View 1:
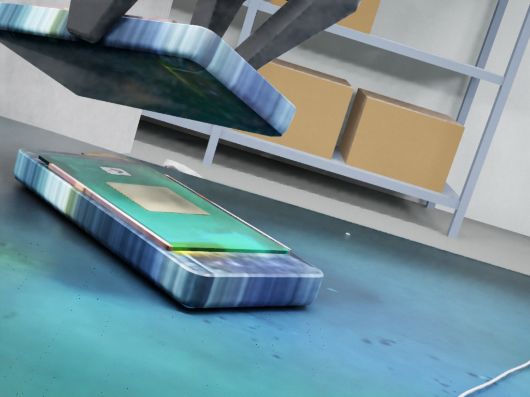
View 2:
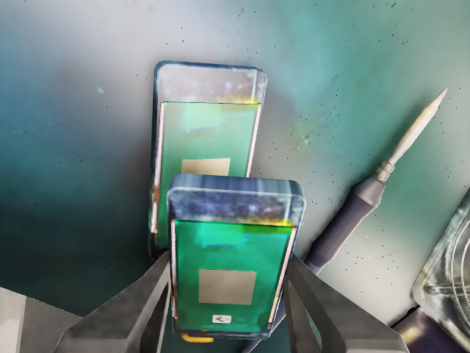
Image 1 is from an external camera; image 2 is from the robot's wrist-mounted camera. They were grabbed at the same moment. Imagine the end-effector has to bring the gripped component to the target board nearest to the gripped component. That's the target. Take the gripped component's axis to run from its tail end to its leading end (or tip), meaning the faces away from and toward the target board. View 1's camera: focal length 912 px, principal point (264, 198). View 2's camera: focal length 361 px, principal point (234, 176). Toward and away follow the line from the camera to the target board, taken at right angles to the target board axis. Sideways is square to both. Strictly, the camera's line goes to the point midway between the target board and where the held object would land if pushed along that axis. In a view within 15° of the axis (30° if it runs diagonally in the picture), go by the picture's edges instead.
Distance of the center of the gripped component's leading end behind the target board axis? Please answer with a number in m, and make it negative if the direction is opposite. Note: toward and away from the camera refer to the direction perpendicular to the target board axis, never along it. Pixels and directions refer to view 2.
0.0275
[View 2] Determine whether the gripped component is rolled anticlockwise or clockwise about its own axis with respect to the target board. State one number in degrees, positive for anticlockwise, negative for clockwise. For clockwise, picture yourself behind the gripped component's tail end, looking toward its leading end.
5
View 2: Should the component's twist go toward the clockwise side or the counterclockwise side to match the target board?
clockwise
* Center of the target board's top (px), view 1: (158, 199)
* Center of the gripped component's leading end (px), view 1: (125, 83)
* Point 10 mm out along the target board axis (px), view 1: (166, 171)
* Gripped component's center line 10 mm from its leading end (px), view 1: (137, 58)
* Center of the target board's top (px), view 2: (205, 179)
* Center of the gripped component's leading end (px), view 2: (228, 259)
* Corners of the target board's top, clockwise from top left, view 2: (160, 101), (262, 103), (239, 237), (154, 249)
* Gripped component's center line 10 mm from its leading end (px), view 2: (228, 276)
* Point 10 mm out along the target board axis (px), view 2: (211, 188)
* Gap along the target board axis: 0.0318 m
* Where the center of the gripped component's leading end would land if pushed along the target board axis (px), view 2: (208, 224)
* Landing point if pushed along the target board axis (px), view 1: (102, 169)
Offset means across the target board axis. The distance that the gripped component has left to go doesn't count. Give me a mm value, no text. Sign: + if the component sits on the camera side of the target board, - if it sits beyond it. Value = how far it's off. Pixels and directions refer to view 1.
-20.7
